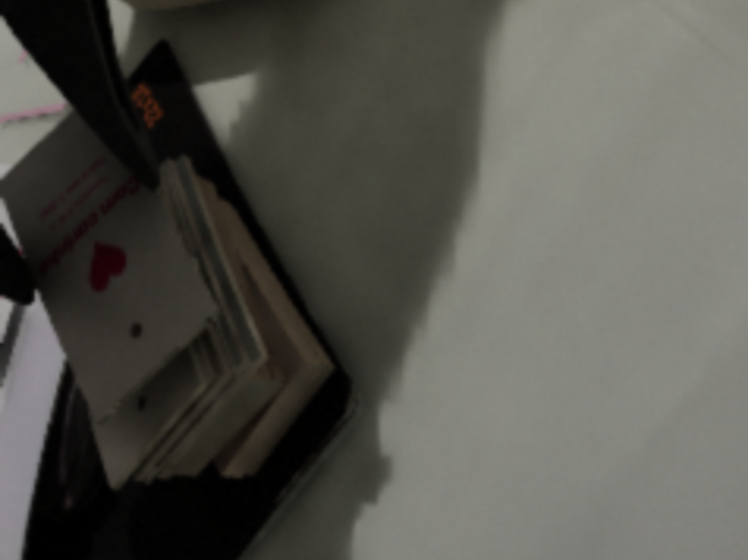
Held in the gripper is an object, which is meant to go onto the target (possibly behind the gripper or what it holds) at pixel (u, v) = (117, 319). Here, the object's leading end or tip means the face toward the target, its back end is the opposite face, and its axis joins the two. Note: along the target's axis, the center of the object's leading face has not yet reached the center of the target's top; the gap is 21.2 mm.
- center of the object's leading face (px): (100, 245)
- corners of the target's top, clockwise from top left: (135, 164), (202, 384), (110, 490), (51, 266)
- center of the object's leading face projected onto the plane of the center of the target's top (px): (149, 267)
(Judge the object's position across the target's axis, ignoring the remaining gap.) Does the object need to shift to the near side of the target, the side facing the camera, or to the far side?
far
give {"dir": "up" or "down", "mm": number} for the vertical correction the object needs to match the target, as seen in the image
{"dir": "down", "mm": 17.7}
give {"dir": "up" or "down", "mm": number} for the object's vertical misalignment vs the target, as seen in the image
{"dir": "up", "mm": 17.7}
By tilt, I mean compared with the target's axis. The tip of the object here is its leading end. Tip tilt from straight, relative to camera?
18° away from the camera.
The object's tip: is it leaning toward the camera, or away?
away
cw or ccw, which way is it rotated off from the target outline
ccw
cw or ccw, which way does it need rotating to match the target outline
cw
